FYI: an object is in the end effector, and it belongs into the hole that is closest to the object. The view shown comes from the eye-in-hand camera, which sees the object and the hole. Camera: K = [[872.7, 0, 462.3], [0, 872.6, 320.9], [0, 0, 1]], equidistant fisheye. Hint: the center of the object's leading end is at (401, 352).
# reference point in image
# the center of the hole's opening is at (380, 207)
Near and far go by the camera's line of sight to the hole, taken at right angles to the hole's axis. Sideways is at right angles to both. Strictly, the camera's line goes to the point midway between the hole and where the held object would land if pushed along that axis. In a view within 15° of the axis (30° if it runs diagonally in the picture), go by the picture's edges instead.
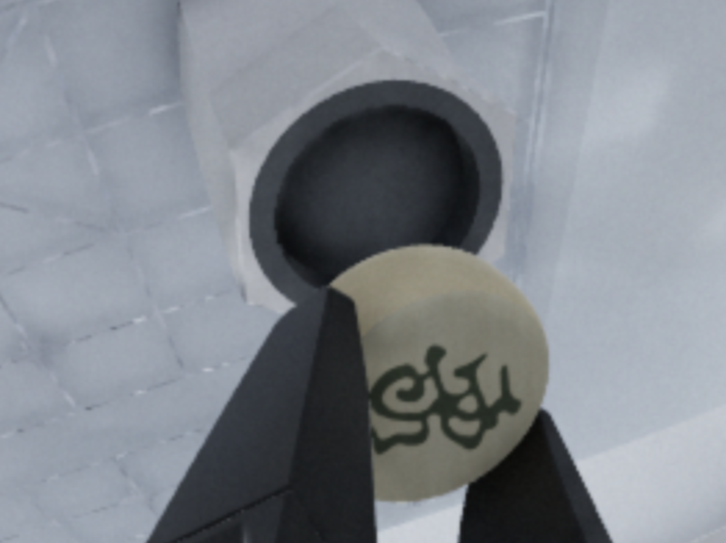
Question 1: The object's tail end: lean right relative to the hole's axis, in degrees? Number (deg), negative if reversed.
4
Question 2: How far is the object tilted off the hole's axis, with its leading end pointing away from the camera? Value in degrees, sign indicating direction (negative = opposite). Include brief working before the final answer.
Leading end at (401, 352)
10 mm back along its center line: (429, 391)
If it were straight, that would be at (426, 395)
The difference has a component of 2.1 px towards the camera
At about 5.25 px/mm, that's 2.1 / 5.25 = 0.4 mm
Its tail end leans asin(0.4 / 10) = 2° that way, so its leading end points away from the camera
Answer: 2
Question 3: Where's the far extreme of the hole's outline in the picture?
(425, 279)
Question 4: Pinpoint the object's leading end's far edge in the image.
(450, 423)
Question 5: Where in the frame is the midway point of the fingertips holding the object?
(412, 364)
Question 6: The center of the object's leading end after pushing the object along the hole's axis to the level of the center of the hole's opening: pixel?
(331, 233)
